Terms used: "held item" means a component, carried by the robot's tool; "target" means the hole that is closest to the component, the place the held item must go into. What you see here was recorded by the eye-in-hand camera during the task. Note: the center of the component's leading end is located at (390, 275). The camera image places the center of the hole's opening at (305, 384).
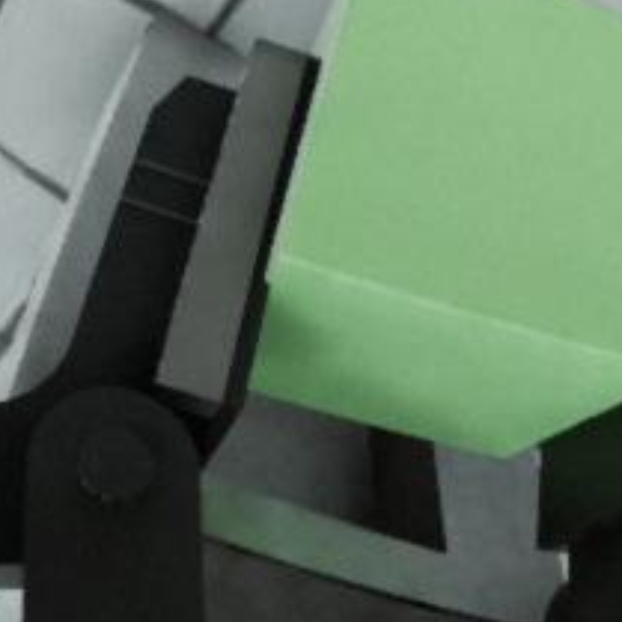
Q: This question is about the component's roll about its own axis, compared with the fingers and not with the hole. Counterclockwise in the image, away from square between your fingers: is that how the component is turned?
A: No

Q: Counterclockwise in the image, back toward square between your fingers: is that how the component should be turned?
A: Yes

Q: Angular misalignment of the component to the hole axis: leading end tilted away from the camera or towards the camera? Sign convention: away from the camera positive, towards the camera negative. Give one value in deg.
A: 32

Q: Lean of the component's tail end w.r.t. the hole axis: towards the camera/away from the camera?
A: towards

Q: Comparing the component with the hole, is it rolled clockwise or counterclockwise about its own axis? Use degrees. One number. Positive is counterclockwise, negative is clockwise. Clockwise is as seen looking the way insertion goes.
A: -1

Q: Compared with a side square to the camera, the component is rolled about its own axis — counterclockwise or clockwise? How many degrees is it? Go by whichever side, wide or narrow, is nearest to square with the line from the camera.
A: 27° counterclockwise

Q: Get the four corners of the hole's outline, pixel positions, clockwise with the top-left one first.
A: (187, 228), (419, 335), (447, 554), (145, 448)

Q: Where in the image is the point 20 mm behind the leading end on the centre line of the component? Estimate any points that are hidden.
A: (453, 204)

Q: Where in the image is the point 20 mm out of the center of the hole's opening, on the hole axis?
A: (389, 279)

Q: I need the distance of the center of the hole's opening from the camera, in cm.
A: 12.6 cm

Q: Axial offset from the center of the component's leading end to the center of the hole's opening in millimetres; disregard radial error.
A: 20.5 mm

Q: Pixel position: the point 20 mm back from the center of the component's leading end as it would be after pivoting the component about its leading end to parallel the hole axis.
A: (488, 149)

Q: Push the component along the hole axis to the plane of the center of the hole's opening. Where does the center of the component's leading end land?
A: (304, 382)

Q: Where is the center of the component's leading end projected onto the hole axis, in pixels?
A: (392, 276)
